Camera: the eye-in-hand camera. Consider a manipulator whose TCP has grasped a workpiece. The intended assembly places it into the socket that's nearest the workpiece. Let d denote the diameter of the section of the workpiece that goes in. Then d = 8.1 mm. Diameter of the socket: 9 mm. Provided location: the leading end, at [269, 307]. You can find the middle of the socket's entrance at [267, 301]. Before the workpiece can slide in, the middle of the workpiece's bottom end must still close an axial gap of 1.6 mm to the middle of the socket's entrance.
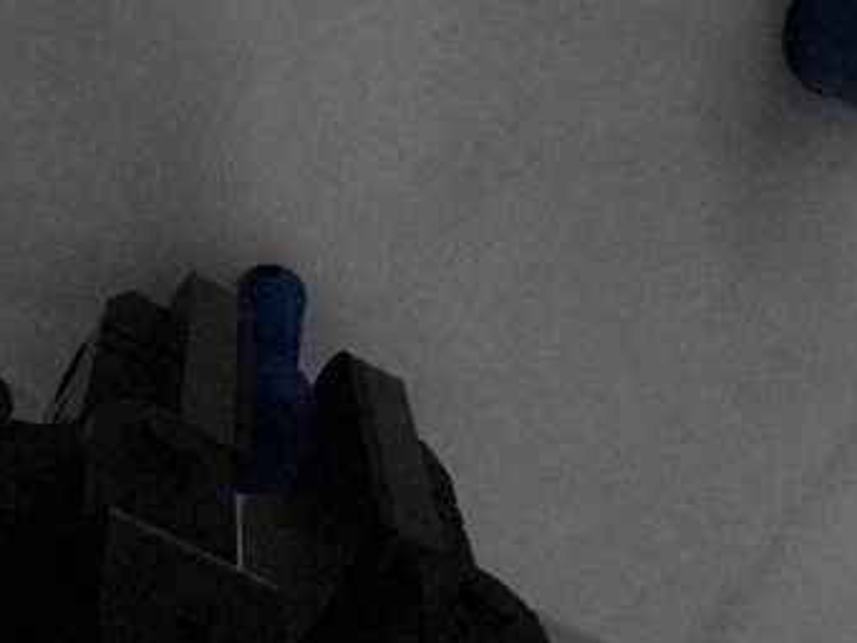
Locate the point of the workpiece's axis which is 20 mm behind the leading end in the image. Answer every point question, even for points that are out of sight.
[254, 399]
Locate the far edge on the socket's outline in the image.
[279, 334]
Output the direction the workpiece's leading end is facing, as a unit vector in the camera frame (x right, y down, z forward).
[0.10, -0.46, 0.88]
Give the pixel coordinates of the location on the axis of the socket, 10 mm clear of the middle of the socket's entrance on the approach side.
[280, 336]
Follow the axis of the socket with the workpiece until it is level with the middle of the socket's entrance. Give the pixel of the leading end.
[267, 301]
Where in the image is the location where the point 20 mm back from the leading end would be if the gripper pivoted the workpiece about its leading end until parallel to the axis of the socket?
[297, 383]
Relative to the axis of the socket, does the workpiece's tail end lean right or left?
left
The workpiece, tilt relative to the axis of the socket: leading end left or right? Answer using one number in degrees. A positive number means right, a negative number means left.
14
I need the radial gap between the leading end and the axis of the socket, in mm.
0 mm
